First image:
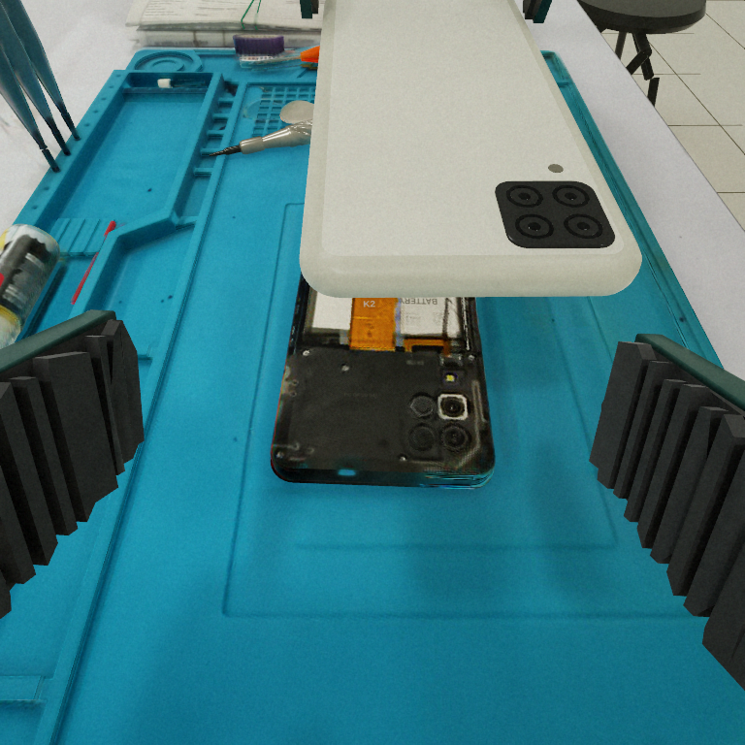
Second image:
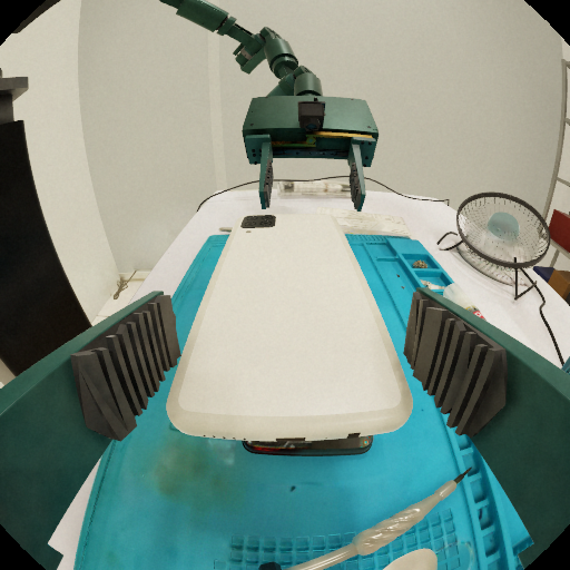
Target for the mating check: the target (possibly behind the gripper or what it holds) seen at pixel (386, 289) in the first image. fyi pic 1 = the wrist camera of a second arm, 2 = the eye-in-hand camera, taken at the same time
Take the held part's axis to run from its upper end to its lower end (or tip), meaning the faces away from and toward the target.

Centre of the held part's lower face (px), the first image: x=436, y=110
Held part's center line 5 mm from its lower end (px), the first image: x=438, y=94
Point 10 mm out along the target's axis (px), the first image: x=387, y=271
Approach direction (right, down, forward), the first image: [-0.01, 0.57, 0.82]
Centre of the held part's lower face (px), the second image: x=287, y=280
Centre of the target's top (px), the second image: x=308, y=341
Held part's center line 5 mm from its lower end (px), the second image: x=287, y=272
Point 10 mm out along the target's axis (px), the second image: x=308, y=332
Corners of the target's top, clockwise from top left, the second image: x=268, y=278, x=344, y=279, x=376, y=447, x=239, y=446
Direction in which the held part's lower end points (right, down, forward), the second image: [0.01, 0.82, 0.58]
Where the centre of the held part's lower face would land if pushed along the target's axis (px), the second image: x=288, y=359
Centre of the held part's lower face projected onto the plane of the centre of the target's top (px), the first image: x=418, y=262

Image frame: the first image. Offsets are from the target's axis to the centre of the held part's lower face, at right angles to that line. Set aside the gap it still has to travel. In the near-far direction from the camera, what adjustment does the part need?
Move it nearer the camera.

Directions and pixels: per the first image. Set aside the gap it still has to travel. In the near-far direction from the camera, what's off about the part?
It's too far from the camera.

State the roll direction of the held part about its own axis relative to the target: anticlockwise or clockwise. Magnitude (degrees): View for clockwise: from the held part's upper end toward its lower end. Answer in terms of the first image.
Anticlockwise, 3 degrees

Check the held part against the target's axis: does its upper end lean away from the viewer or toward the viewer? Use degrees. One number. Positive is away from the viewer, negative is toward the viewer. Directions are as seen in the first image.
0

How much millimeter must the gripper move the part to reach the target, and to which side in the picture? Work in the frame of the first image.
12.6 mm to the left

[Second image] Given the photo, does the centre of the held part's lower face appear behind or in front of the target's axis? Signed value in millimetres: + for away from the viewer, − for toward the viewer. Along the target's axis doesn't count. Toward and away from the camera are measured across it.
-17.0

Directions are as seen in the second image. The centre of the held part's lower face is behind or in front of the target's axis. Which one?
In front
